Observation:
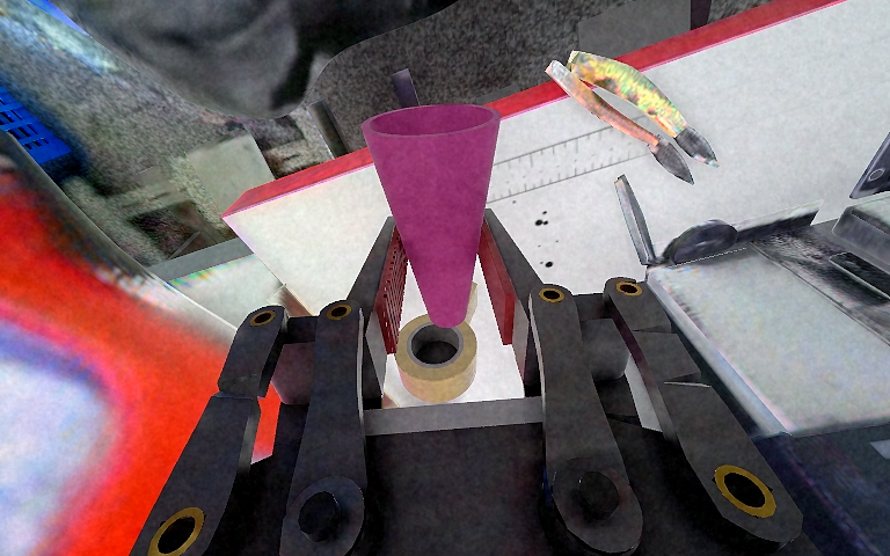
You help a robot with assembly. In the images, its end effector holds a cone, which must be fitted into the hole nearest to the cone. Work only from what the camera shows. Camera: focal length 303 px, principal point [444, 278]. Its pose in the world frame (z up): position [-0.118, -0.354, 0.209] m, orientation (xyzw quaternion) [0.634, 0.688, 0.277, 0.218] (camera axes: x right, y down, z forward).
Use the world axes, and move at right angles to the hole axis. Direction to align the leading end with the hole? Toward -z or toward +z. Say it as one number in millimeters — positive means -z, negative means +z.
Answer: 0.2

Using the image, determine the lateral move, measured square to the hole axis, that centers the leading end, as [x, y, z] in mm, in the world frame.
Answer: [1.5, -9.2, -0.2]

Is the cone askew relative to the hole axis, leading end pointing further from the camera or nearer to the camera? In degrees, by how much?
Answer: nearer, 2 deg

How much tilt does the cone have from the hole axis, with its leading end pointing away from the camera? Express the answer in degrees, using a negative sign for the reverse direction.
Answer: -2

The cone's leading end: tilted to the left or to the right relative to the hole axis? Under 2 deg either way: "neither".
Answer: neither

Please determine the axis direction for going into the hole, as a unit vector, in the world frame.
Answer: [0.99, 0.16, 0.00]

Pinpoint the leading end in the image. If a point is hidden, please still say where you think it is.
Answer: [447, 313]

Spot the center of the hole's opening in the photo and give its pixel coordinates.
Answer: [435, 343]

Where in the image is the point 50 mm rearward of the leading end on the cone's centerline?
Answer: [440, 238]

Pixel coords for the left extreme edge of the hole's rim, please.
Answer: [410, 345]

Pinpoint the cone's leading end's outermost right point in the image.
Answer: [466, 311]

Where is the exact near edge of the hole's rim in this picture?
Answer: [436, 364]

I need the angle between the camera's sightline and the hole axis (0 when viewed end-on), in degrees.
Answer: 37 deg

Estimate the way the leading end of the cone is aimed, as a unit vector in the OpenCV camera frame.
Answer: [0.07, 0.77, 0.63]

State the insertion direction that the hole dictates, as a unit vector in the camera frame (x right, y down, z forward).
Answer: [0.06, 0.75, 0.66]

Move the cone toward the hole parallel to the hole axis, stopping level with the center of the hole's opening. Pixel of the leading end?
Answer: [449, 342]

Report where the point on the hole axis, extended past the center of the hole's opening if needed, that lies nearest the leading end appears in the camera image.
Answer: [431, 314]

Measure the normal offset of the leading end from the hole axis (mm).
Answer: 9.3 mm
